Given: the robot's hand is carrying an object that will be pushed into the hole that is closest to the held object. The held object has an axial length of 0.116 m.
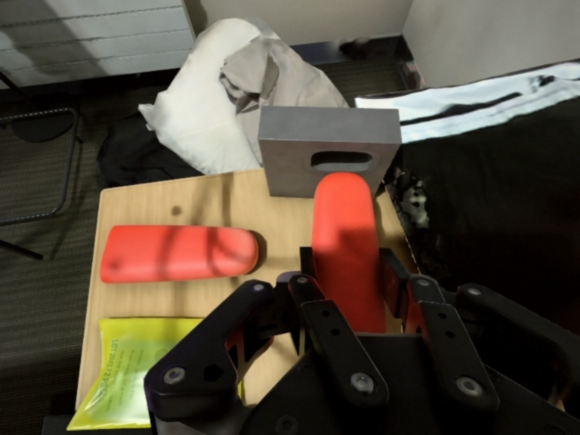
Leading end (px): (341, 175)
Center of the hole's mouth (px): (340, 162)
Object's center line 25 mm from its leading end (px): (342, 213)
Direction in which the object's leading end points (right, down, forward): [0.01, -0.97, 0.25]

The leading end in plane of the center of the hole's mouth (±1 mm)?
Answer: No
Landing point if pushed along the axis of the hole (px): (341, 163)
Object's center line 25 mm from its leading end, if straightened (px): (341, 211)

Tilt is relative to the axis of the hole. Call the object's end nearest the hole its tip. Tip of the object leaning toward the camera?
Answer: Yes
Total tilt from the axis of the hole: 9 deg
